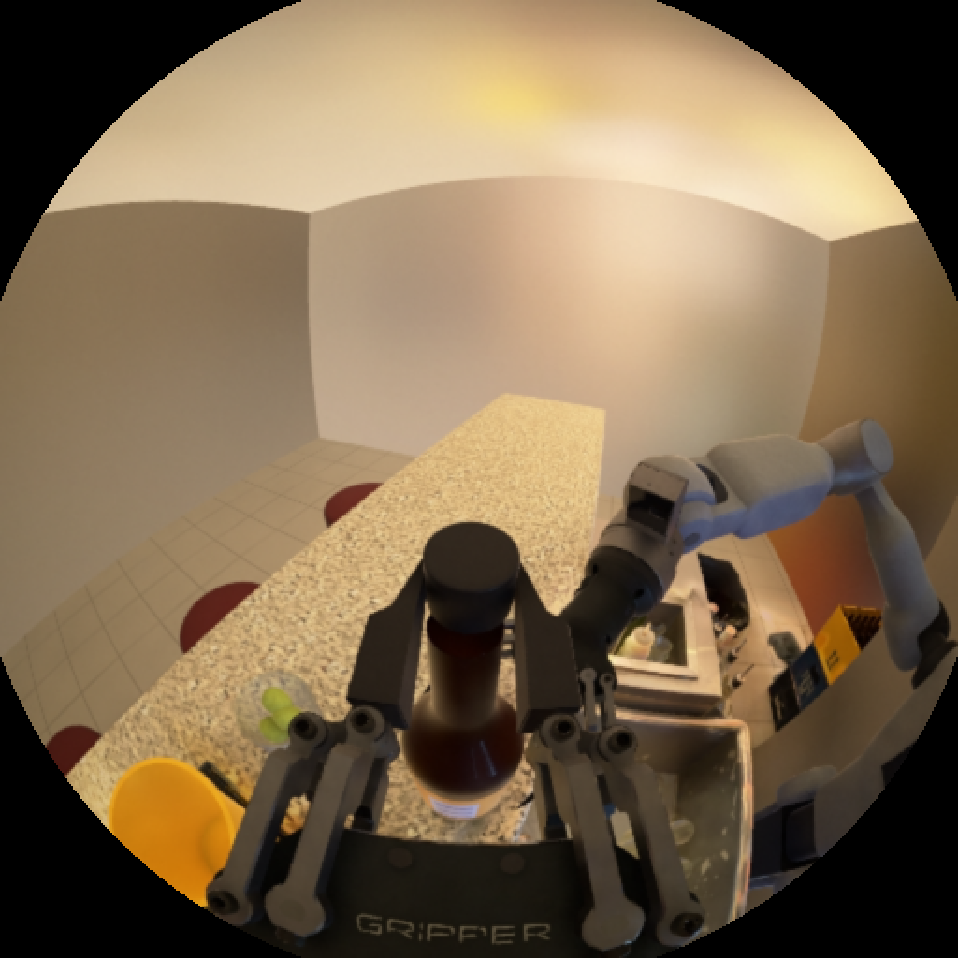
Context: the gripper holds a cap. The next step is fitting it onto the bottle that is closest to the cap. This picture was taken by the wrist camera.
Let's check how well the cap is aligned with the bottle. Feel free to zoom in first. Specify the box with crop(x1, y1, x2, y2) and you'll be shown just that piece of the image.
crop(390, 510, 580, 700)
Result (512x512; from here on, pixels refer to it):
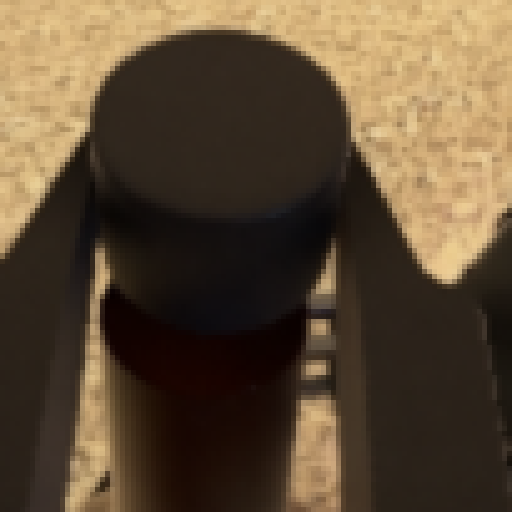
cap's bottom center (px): [216, 234]
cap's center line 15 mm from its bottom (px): [219, 162]
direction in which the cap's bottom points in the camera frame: [-0.04, 0.83, 0.56]
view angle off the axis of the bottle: 38.6 degrees
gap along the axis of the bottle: 5.5 mm
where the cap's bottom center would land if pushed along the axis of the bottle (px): [215, 261]
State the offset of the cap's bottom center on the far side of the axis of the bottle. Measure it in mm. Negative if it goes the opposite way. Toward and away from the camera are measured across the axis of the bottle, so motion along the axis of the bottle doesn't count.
8.2
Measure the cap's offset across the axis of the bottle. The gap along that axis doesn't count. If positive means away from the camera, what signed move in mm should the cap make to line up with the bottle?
-8.2 mm
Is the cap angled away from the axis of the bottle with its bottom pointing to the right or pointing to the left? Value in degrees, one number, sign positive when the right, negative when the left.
0.0
